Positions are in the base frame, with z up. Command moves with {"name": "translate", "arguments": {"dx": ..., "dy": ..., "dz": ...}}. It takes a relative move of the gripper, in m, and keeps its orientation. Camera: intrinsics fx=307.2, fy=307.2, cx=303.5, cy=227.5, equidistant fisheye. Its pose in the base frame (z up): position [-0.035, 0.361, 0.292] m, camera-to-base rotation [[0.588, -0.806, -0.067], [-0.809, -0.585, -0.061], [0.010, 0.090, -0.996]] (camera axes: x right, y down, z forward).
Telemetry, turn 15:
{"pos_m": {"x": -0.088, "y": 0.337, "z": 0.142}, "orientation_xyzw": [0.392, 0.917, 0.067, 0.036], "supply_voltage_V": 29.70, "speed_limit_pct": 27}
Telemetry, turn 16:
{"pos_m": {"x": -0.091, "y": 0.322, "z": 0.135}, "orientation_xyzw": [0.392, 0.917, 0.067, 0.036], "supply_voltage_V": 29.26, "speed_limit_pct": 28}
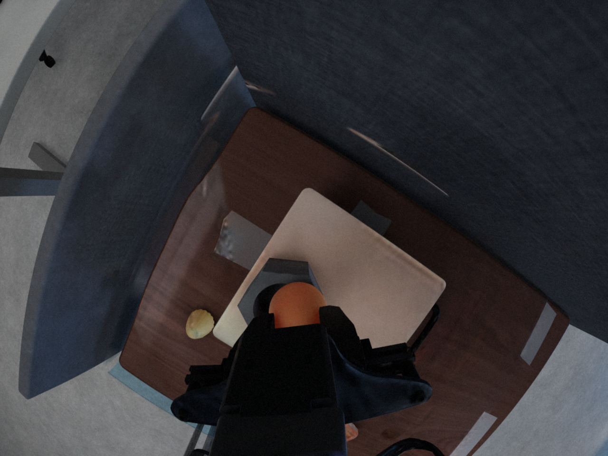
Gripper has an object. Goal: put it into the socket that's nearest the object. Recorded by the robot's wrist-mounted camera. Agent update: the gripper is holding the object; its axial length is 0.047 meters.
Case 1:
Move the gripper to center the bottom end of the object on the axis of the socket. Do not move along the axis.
{"name": "translate", "arguments": {"dx": -0.008, "dy": 0.007, "dz": 0.000}}
